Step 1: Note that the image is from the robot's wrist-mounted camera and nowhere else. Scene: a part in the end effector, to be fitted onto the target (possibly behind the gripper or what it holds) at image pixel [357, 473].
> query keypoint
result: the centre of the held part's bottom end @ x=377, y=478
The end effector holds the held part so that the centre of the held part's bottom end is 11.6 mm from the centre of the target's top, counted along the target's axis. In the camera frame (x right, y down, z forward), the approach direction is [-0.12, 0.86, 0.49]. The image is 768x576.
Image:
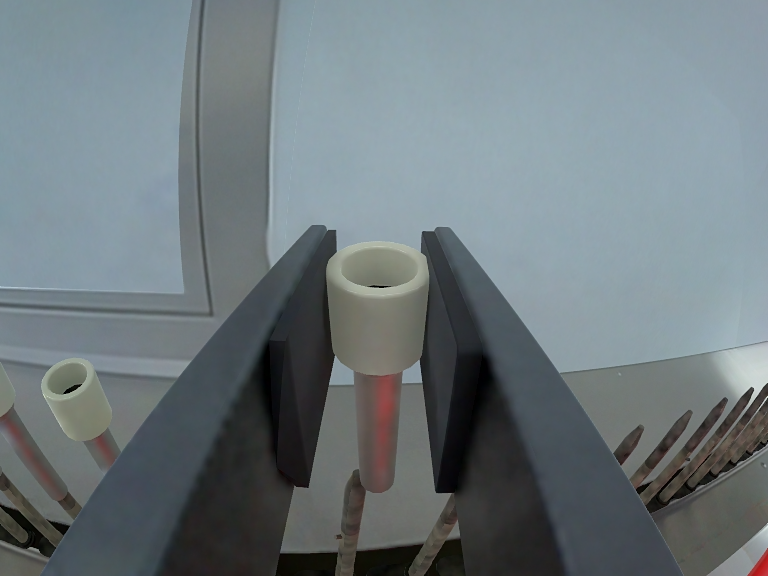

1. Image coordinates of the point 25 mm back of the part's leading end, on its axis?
x=377, y=440
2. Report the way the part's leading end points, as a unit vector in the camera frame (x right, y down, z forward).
[-0.02, 0.83, 0.56]
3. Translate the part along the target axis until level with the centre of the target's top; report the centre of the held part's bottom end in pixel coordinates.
x=373, y=494
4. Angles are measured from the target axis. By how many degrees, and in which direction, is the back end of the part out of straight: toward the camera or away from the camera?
5°, toward the camera
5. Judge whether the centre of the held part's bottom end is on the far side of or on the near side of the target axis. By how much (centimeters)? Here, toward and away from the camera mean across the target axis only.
0.8 cm to the near side
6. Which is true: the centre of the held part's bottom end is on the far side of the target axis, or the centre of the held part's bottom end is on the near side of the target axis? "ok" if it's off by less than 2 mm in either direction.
near side
